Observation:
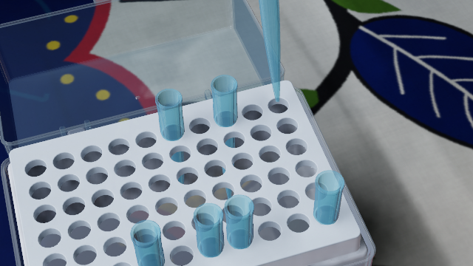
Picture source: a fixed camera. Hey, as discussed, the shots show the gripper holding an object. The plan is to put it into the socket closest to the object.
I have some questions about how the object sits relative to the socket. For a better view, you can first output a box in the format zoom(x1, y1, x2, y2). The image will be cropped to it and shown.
zoom(200, 30, 300, 130)
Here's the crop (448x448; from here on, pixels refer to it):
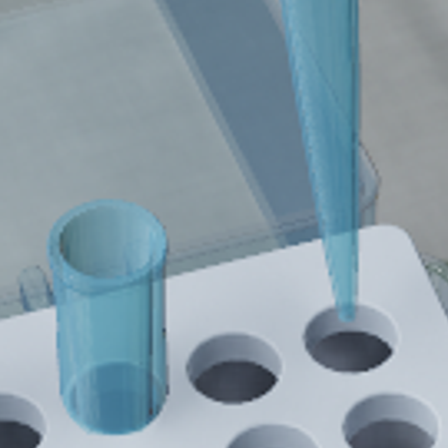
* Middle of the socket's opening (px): [351, 336]
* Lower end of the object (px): [347, 316]
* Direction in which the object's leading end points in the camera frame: [0.10, 0.72, 0.69]
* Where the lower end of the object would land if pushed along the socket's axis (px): [347, 338]
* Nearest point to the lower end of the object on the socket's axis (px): [351, 314]
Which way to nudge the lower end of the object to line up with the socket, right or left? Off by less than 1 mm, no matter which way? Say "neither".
neither
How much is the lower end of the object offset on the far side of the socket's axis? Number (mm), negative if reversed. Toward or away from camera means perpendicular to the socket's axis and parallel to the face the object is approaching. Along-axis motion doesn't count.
0
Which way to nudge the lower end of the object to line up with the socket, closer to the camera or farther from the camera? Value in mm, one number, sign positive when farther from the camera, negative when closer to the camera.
0
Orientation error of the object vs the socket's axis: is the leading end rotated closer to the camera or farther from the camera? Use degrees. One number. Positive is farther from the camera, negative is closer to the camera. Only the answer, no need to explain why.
-7.0
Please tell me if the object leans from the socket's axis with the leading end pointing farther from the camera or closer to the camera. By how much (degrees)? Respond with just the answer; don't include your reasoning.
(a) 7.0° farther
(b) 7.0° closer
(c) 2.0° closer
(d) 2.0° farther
b
